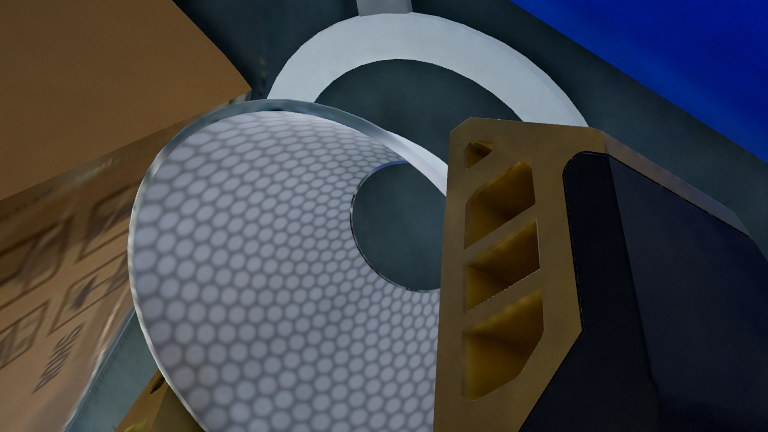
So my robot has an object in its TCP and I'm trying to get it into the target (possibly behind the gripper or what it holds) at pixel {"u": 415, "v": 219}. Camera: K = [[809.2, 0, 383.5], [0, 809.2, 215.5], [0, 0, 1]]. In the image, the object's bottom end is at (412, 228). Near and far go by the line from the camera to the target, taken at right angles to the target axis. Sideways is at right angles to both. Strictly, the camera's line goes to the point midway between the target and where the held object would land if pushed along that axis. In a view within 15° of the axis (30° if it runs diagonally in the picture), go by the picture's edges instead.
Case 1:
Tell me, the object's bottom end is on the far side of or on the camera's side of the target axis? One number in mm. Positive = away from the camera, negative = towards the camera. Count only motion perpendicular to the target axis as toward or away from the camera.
-1
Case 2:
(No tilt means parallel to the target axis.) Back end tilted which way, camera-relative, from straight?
Toward the camera.
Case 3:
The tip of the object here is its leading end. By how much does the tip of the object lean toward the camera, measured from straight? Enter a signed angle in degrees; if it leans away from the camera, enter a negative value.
-9.4°
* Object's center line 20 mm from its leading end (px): (371, 264)
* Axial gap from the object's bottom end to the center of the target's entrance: 4 mm
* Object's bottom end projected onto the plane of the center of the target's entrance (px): (420, 221)
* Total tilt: 9.4°
